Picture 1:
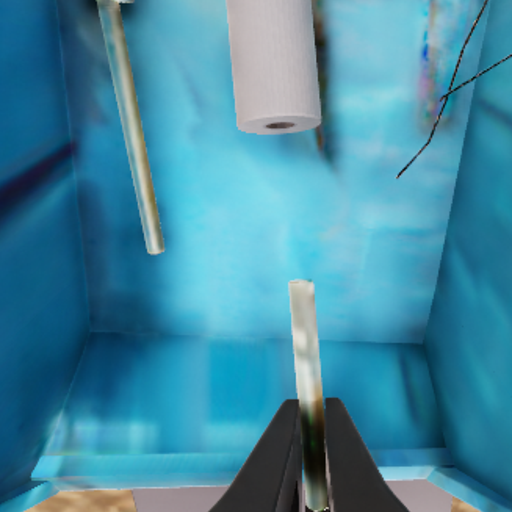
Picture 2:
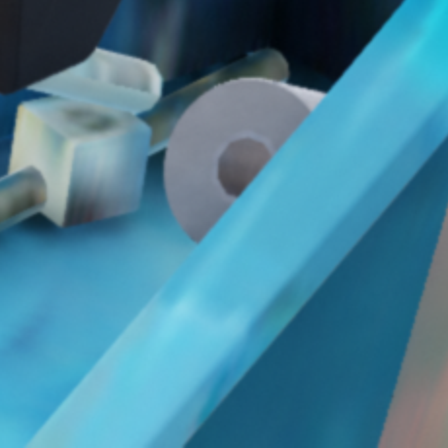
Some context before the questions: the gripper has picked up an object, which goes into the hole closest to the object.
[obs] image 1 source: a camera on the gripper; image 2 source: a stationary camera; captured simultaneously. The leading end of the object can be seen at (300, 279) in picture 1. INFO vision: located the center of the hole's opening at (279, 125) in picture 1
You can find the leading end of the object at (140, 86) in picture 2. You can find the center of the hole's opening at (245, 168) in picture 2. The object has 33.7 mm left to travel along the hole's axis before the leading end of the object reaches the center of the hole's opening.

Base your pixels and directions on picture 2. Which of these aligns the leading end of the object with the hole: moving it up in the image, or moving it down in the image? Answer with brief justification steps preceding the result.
Leading end at (140, 86), hole at (245, 168)
Gap along the axis ≈ 33.7 mm
Pushed straight in, it lands at (283, 118)
Its miss has a component of 57.0 px up in the image
Scale that way ≈ 9.93 px/mm
Offset = 57.0 / 9.93 = 5.7 mm
=> down
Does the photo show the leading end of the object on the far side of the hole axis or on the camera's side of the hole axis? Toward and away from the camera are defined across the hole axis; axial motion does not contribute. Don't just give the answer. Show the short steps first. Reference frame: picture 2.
Picture 2: leading end at (140, 86), hole at (245, 168)
Picture 1: leading end at (300, 279), hole at (279, 125)
Let g be the gap along the axis, d the offset away from picture 2's camera, and s the offset downward in picture 2
s ≈ -5.7 mm
In picture 2 it looks 11.4 mm out along the axis: 0.42 g + 0.91 d + 0.01 s = 11.4
In picture 1 it looks 31.6 mm out along the axis: 0.98 g + 0.05 d + 0.2 s = 31.6
Solving: g = 33.6 mm, d = -2.9 mm
=> camera's side
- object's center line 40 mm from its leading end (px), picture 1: (316, 471)
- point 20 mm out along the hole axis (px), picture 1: (287, 215)
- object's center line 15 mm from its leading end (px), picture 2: (70, 70)
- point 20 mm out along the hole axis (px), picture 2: (161, 152)
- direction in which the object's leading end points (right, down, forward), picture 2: [0.36, 0.12, 0.93]
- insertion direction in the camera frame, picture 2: [0.36, 0.11, 0.93]
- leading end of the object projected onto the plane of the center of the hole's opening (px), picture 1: (286, 118)
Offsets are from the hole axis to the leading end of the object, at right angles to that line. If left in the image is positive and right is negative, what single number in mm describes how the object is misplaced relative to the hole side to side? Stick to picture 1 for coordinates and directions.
-1.5 mm
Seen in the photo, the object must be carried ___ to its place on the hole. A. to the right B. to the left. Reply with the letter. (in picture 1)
B
